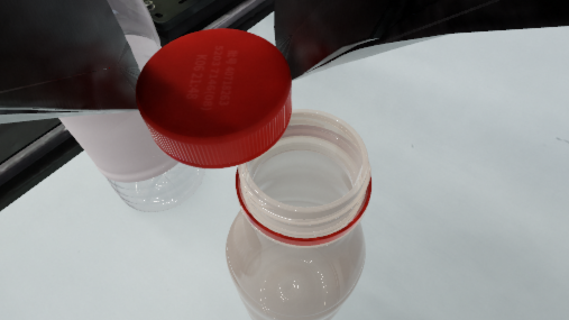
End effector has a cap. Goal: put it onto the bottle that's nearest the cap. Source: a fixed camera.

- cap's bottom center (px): [220, 107]
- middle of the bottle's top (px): [304, 154]
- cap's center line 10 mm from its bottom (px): [214, 81]
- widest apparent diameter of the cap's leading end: 145 px
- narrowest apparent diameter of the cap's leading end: 109 px
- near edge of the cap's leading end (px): [221, 168]
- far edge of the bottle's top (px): [295, 108]
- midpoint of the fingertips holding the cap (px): [219, 103]
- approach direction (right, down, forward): [0.05, 0.59, 0.81]
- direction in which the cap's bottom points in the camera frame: [0.04, 0.54, 0.84]
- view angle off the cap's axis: 42°
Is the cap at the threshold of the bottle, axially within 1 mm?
no
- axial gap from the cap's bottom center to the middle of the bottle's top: 6.2 mm
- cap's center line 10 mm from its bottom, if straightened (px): [214, 79]
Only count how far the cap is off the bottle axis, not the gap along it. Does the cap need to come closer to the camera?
Yes.
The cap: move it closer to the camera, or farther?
Closer
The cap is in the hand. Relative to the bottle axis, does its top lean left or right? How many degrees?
0°
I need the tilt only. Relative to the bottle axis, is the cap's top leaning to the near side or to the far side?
near side
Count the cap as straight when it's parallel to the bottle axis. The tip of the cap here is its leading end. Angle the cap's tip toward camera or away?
toward
